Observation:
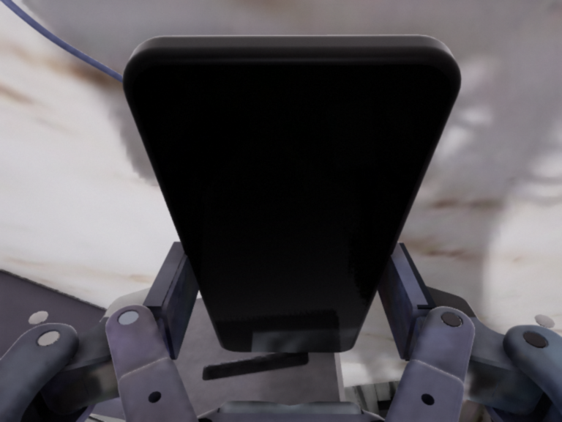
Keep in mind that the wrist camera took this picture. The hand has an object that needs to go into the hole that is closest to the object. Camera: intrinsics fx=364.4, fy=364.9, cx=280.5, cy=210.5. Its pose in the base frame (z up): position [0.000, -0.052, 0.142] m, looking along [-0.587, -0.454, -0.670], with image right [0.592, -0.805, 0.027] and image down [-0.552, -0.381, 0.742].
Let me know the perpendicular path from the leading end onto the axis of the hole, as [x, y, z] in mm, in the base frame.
[-26.9, 17.4, -2.1]

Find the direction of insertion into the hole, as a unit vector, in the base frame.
[-0.54, -0.84, 0.00]

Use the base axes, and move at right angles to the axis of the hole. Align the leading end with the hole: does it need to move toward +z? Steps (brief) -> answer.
Move to the right ≈ -32.1 mm, along [0.84, -0.54, 0.03]
Move toward the bottom of the picture ≈ -1.2 mm, along [-0.02, 0.02, 1.00]
z: -32.1 × 0.03 + -1.2 × 1.0 = -2.2 mm
=> No

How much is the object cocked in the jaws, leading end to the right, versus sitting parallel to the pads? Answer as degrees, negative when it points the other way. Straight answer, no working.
0

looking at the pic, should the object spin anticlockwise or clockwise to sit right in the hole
anticlockwise

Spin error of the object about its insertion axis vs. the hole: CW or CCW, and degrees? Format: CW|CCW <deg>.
CW 2

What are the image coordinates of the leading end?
[286, 345]

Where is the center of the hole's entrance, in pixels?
[253, 364]

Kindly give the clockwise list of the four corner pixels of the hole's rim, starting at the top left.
[203, 365], [307, 347], [308, 364], [201, 381]

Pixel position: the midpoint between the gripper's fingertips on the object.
[287, 249]

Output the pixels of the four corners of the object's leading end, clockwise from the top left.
[231, 337], [342, 338], [343, 353], [230, 352]

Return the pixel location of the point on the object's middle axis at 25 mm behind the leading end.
[287, 328]

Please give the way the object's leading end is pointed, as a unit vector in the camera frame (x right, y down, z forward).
[0.01, 0.64, 0.77]

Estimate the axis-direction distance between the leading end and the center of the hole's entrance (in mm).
25.4

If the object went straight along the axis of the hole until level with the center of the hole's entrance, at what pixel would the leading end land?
[301, 360]
